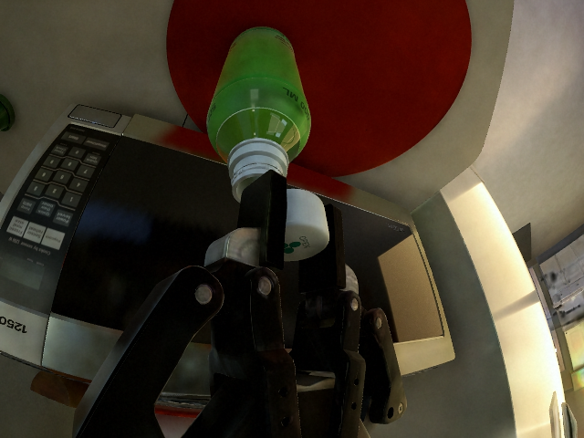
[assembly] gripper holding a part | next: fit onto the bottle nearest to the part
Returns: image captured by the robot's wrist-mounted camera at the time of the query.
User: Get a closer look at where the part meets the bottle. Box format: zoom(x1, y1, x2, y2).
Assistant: zoom(190, 130, 400, 340)
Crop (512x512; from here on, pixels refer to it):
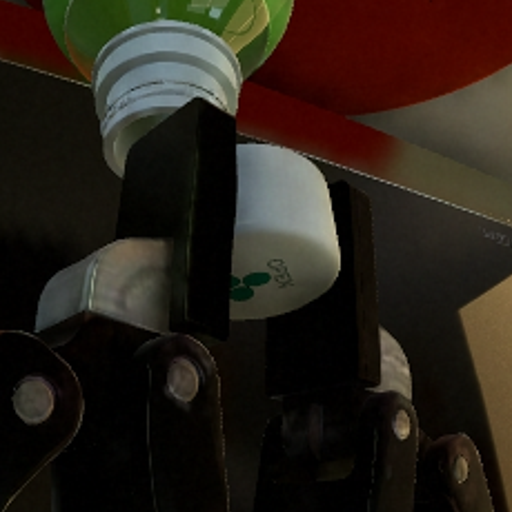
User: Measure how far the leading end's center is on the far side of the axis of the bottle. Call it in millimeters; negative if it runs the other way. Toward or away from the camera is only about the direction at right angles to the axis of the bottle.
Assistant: -3
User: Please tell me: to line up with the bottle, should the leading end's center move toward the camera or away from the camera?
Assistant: Away
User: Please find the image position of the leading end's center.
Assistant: (243, 197)
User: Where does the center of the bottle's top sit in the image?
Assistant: (166, 151)
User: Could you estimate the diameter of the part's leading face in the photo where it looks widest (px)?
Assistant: 168 px
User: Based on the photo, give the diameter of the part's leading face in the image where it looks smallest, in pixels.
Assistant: 104 px
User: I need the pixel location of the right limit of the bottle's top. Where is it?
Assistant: (229, 148)
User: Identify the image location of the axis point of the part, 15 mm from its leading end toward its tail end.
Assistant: (250, 268)
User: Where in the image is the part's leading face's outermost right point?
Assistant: (326, 193)
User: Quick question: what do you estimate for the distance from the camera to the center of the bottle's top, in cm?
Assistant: 12.8 cm
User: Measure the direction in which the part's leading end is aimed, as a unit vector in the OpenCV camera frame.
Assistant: [-0.09, -0.80, 0.59]
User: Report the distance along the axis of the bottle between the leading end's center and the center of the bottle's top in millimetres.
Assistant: 15 mm
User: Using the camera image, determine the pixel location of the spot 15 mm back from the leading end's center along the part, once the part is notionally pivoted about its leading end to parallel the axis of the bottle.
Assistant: (250, 268)
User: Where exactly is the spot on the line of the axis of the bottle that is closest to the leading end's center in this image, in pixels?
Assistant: (166, 212)
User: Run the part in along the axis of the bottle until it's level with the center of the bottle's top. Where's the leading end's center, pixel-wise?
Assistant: (237, 137)
